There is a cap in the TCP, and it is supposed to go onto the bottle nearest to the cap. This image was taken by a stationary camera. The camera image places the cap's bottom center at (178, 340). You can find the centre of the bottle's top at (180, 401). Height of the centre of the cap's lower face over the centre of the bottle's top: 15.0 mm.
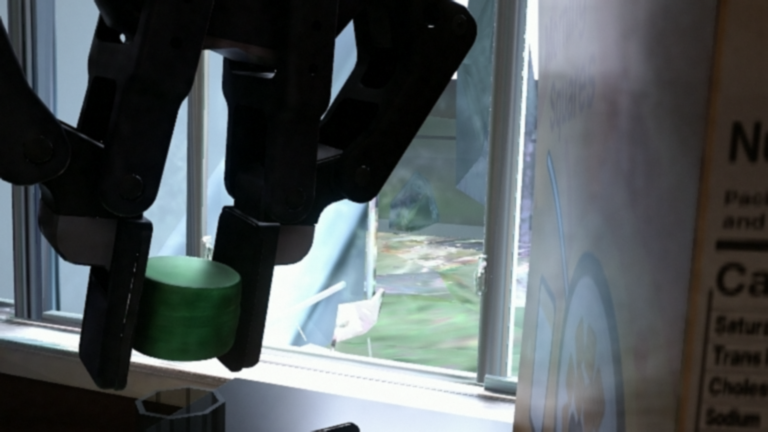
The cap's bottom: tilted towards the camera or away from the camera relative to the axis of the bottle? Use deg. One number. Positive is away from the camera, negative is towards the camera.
7.5

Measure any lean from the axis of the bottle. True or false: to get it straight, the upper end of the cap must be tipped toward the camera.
False

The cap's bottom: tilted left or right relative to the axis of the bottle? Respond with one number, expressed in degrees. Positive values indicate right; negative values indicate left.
-6.6

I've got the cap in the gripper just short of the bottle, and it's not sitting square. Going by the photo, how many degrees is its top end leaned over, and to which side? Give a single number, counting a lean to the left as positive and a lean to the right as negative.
-6.6°
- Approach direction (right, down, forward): [-0.04, 0.99, 0.11]
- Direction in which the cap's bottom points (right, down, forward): [-0.18, 0.96, 0.20]
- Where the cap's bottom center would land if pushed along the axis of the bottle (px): (178, 401)
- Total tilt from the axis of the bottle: 10.0°
